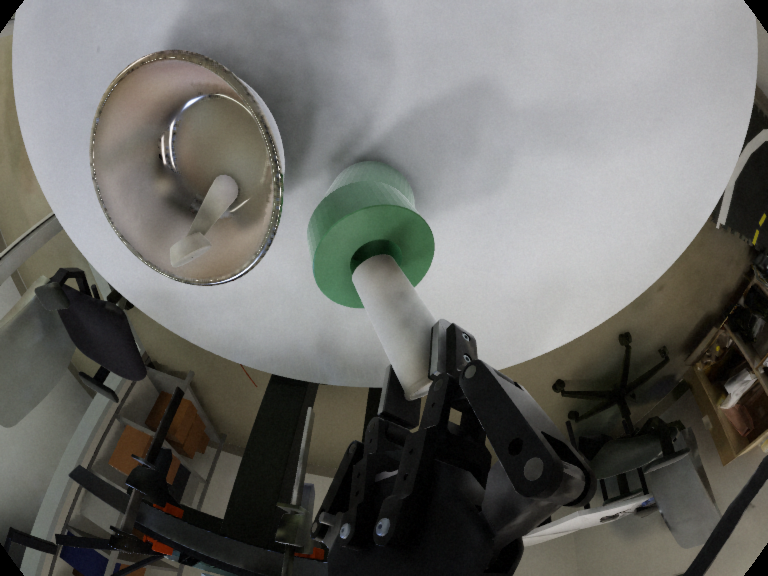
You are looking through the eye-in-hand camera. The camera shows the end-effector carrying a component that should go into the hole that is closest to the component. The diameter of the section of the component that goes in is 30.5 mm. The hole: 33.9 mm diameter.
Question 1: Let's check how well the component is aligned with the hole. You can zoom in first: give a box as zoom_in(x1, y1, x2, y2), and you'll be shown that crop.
zoom_in(250, 190, 470, 410)
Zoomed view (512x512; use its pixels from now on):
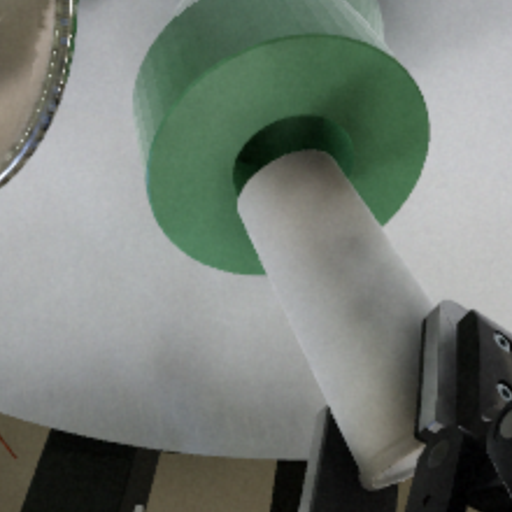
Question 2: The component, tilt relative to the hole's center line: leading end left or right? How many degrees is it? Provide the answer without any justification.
5° left
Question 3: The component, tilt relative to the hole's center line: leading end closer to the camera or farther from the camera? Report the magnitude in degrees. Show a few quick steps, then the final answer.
Leading end at (286, 186)
50 mm back along its center line: (378, 347)
If it were straight, that would be at (349, 327)
The difference has a component of 38.6 px farther from the camera
At about 2.62 px/mm, that's 38.6 / 2.62 = 14.7 mm
Its tail end leans asin(14.7 / 50) = 17° that way, so its leading end points closer to the camera
Final answer: 17° closer
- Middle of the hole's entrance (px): (294, 168)
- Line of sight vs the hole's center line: 40°
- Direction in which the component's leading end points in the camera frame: [-0.44, -0.77, 0.47]
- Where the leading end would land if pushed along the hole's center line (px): (280, 173)
